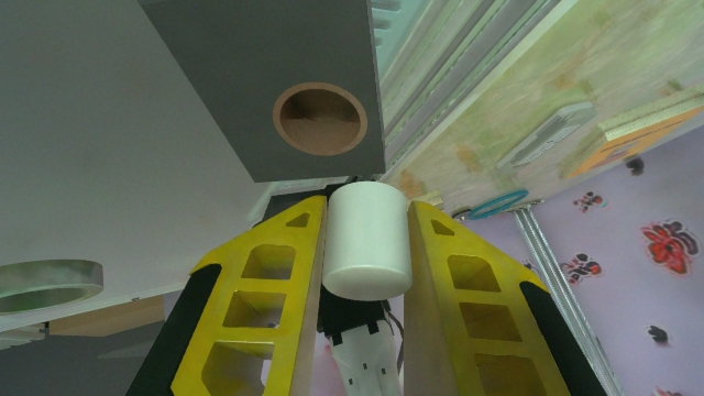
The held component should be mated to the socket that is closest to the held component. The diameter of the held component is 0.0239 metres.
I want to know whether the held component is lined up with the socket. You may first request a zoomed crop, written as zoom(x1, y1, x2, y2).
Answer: zoom(180, 0, 550, 370)
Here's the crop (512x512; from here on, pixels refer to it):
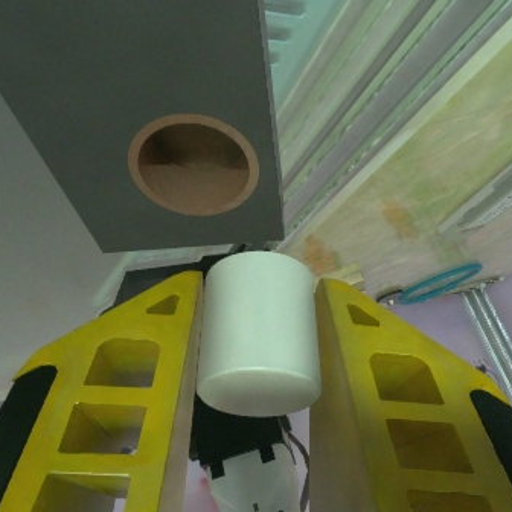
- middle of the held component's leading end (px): (258, 284)
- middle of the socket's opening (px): (193, 170)
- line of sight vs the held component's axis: 55°
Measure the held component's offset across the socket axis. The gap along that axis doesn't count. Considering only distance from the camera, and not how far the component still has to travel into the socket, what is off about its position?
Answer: It is too far from the camera
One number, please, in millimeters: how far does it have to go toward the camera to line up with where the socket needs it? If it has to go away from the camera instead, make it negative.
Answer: +5.8 mm
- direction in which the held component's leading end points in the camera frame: [0.03, -0.81, 0.59]
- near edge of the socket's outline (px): (193, 123)
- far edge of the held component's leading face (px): (253, 312)
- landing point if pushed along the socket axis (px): (259, 193)
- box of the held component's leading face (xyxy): [205, 251, 312, 312]
